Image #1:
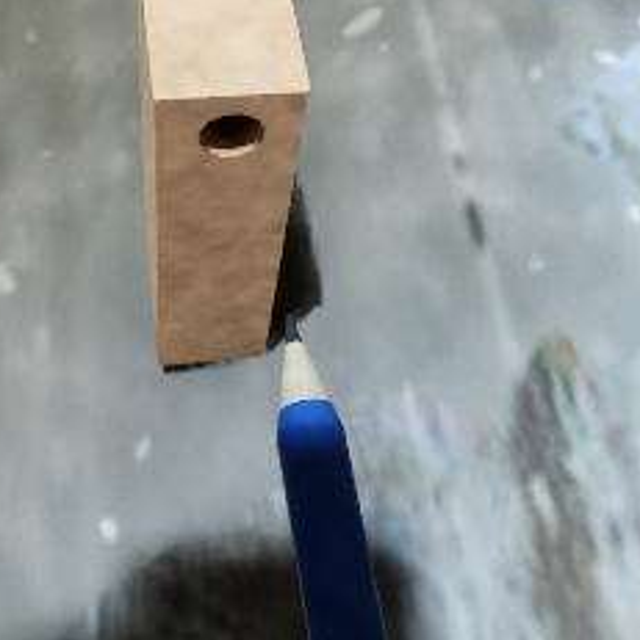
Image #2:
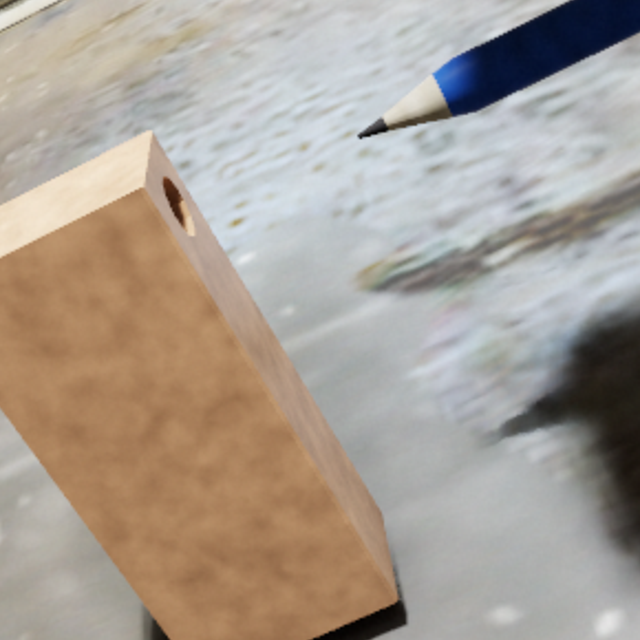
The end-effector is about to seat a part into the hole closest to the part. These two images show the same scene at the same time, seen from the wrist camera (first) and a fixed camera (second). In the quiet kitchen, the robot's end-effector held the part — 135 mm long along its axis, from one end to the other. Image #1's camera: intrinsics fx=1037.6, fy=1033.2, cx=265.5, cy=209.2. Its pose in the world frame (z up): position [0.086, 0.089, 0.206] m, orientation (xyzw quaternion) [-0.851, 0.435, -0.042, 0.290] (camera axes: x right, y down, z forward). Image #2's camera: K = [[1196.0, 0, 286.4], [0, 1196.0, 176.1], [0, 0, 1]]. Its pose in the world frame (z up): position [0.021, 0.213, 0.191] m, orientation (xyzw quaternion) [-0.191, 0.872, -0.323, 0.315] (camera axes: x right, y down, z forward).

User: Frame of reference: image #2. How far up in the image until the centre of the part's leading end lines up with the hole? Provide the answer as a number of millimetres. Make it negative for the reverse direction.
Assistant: +2.2

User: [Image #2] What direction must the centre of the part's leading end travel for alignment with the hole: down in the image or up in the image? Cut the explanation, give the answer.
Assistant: up

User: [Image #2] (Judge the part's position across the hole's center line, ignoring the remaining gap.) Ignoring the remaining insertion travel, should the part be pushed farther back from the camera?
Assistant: No.

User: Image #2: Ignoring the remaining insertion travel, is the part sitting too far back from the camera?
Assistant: Yes.

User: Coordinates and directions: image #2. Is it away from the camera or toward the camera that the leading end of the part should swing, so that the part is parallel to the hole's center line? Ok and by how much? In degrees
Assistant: away, 1°

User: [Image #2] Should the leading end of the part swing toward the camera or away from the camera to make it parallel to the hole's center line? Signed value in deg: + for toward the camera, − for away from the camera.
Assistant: -1
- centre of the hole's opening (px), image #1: [231, 135]
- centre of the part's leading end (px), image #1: [288, 315]
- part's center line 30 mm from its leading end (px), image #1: [335, 575]
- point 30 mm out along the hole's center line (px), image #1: [264, 347]
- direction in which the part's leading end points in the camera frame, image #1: [-0.15, -0.82, 0.55]
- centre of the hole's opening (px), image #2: [178, 206]
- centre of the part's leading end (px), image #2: [358, 137]
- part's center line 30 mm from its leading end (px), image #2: [571, 32]
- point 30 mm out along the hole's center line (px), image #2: [390, 101]
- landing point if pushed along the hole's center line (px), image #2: [194, 217]
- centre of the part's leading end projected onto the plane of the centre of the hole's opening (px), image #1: [260, 153]

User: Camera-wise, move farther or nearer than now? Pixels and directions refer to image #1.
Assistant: Nearer
